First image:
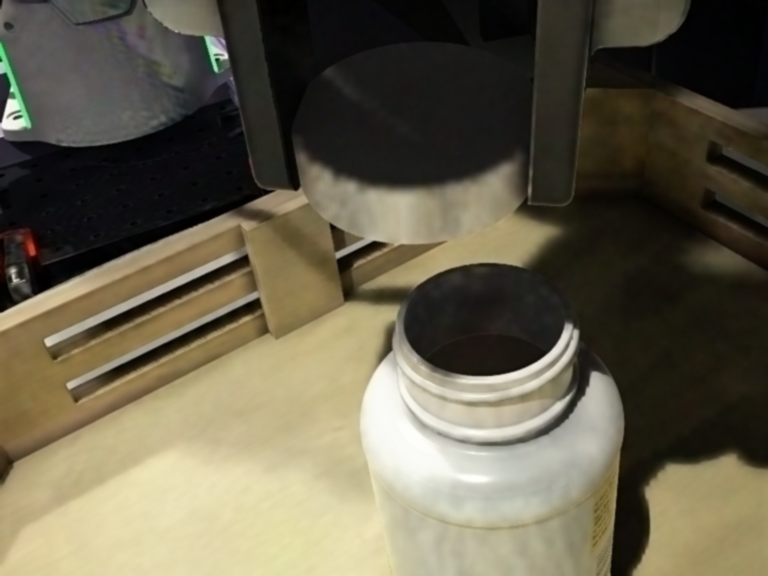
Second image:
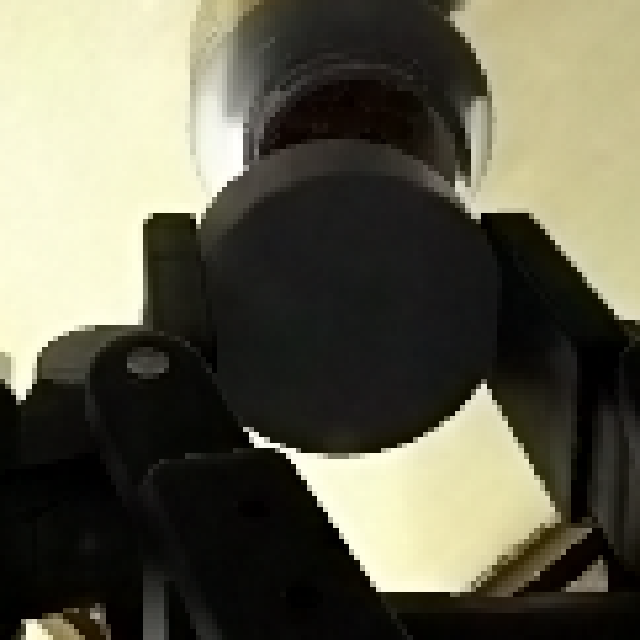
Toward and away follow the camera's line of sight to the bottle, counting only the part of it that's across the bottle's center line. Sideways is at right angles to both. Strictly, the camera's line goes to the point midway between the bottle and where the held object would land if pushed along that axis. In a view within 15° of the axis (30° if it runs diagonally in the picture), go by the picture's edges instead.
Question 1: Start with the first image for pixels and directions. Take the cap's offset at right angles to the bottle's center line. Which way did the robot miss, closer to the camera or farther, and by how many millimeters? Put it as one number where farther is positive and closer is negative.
-1 mm

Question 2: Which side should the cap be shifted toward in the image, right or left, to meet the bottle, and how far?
Right, 9 mm

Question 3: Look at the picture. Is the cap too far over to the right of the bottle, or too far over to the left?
left

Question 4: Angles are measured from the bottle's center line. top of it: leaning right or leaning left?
right

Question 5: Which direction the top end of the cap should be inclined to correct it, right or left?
It should be inclined to the left.

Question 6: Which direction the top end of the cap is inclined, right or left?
It is inclined to the right.

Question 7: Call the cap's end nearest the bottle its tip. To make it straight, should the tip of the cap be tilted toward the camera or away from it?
The tip should be tilted 6.3° toward the camera.

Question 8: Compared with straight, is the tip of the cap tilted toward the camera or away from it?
The tip is tilted 6.3° away from the camera.
